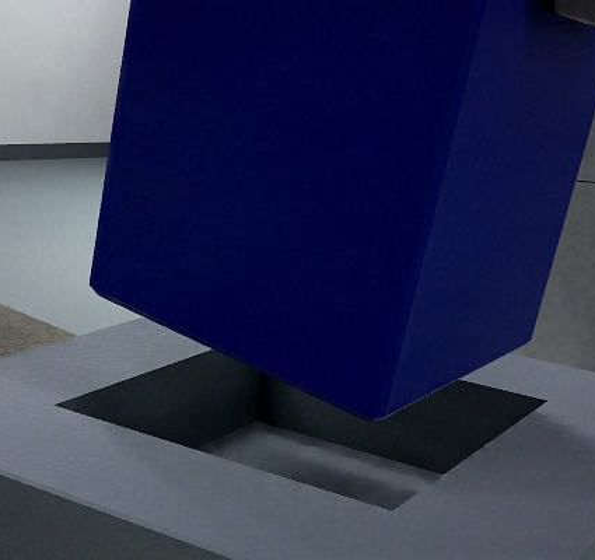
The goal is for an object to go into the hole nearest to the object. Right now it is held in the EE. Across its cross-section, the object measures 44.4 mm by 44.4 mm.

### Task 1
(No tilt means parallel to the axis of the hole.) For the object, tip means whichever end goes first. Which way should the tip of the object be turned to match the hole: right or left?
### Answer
Right
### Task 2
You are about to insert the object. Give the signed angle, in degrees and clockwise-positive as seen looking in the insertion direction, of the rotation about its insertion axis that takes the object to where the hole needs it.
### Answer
-2°
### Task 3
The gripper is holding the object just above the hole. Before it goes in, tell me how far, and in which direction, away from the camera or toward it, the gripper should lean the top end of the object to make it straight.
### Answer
6 degrees, away from the camera
